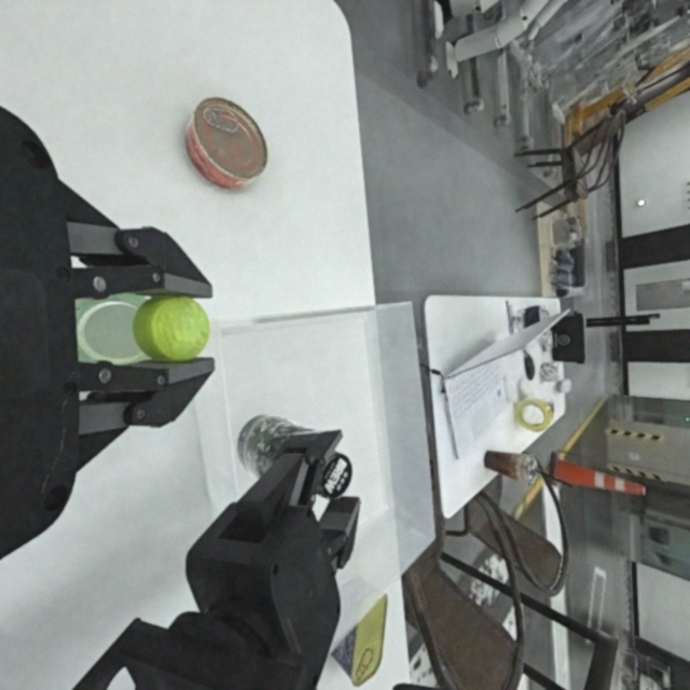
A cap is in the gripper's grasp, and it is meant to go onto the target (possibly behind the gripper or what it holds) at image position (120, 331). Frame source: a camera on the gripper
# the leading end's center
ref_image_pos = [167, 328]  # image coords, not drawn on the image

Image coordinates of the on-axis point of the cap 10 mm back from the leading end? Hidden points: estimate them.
[181, 328]
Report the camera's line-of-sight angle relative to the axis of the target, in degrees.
7.3
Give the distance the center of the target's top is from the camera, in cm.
18.1 cm
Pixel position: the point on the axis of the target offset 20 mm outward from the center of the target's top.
[127, 328]
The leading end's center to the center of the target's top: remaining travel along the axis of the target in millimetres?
Can't tell exactly from nearly end-on: roughly 15 to 34 mm. A side view would help.
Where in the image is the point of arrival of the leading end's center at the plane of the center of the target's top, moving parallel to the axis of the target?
[158, 330]
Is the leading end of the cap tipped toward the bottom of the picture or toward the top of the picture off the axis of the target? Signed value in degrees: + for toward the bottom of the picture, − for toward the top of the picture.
-1.4
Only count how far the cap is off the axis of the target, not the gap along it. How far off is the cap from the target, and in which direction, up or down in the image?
1 mm up
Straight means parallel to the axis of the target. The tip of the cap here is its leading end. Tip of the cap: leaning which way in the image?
Left
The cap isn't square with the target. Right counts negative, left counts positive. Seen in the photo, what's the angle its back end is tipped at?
-20.6°
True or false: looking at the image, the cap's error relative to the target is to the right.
True
